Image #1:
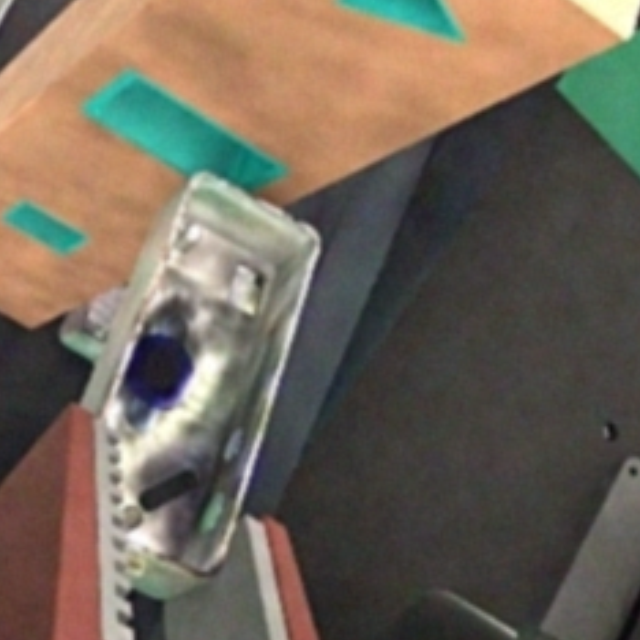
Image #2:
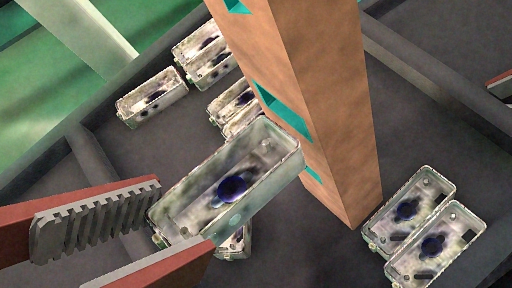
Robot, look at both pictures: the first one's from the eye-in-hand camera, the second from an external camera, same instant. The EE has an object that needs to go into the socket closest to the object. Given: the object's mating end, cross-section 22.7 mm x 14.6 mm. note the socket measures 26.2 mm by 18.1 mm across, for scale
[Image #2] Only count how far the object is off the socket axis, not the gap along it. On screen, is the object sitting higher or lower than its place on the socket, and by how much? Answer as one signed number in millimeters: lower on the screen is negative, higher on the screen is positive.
-8.3 mm

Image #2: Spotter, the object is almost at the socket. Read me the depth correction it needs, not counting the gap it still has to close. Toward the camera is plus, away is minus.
-10.4 mm

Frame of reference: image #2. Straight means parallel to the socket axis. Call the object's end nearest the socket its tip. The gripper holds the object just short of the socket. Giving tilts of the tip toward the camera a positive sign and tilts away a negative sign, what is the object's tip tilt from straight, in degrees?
-7°

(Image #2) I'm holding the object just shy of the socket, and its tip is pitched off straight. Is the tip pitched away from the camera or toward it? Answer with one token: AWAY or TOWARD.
AWAY

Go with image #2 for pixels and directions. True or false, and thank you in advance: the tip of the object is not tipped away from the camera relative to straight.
False

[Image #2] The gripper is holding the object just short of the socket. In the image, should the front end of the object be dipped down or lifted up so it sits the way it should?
up

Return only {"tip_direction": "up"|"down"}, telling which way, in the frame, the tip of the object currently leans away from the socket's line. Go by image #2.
{"tip_direction": "down"}

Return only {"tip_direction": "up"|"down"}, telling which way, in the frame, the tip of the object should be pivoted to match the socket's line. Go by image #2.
{"tip_direction": "up"}
